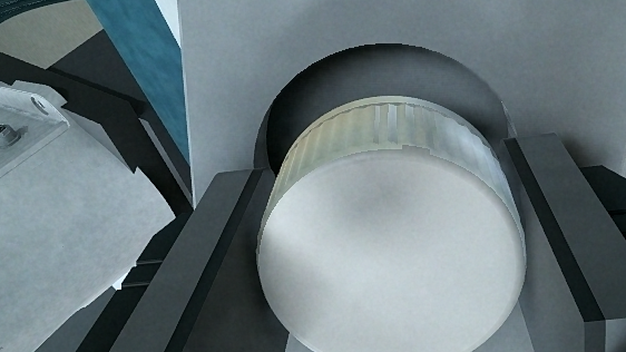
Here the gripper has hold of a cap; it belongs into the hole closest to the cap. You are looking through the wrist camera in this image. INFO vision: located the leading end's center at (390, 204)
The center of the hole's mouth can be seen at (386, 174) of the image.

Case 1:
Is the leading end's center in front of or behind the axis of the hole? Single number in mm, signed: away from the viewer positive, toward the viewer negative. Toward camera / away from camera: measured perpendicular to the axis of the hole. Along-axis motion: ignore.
+3
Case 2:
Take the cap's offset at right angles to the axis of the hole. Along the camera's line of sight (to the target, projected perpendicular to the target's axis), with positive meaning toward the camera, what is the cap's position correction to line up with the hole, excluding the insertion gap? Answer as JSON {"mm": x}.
{"mm": 3}
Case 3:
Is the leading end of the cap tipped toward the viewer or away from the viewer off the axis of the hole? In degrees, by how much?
0 deg
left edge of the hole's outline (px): (253, 175)
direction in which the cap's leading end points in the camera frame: [0.03, -0.37, 0.93]
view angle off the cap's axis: 29 deg
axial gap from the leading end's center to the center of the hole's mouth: 3 mm
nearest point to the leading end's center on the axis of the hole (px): (386, 183)
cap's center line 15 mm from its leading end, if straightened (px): (391, 266)
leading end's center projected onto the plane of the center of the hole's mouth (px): (390, 194)
